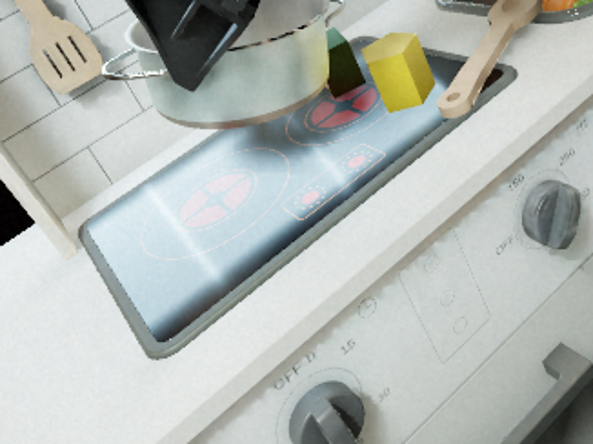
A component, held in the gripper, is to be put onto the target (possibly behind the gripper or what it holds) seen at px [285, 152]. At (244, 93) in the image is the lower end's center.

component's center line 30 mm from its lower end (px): (235, 49)
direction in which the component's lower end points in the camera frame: [0.12, 0.89, 0.43]
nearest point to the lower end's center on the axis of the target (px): (247, 84)
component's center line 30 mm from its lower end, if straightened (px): (222, 53)
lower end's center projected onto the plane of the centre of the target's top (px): (282, 162)
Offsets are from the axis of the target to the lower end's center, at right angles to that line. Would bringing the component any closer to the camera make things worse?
Yes
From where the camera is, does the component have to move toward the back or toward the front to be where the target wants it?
back
